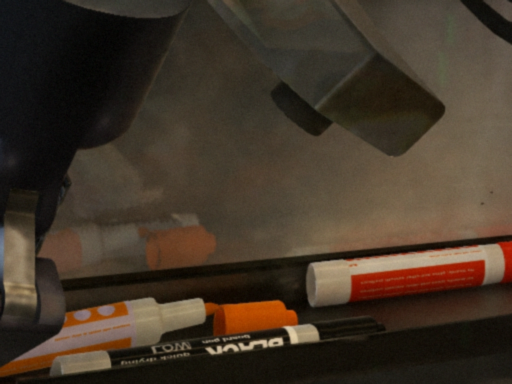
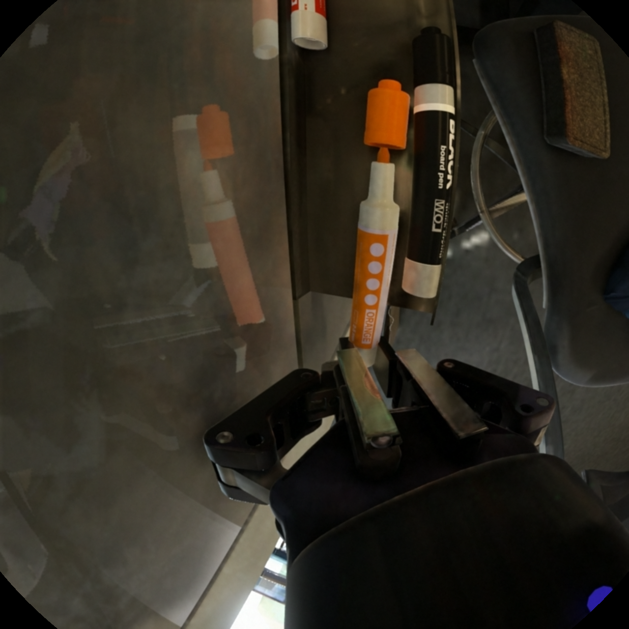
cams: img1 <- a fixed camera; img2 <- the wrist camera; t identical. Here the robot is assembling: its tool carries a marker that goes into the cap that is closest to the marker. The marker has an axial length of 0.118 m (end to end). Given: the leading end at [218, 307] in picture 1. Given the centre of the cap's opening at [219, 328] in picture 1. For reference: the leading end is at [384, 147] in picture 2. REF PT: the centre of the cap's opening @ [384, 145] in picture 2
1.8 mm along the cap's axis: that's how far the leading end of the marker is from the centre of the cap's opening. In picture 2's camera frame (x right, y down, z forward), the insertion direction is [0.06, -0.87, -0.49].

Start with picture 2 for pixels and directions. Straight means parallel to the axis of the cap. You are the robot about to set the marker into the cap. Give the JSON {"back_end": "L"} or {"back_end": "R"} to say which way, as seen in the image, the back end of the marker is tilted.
{"back_end": "R"}

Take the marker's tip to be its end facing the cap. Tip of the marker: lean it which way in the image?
Right

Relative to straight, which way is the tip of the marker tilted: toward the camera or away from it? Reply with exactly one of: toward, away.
toward

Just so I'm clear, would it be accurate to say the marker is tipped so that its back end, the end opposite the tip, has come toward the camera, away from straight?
No

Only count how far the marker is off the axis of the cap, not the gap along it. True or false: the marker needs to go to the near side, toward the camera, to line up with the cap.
False

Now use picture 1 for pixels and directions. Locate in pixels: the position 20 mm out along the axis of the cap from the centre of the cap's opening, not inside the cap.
[168, 330]

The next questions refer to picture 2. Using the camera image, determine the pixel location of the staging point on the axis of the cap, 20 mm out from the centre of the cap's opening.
[379, 189]

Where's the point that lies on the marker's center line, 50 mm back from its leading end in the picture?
[375, 259]

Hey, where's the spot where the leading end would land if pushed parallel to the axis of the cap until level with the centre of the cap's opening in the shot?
[384, 143]

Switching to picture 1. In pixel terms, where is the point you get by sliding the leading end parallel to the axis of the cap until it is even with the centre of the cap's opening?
[223, 307]

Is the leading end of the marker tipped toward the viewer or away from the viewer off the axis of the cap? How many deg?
Toward, 1 deg
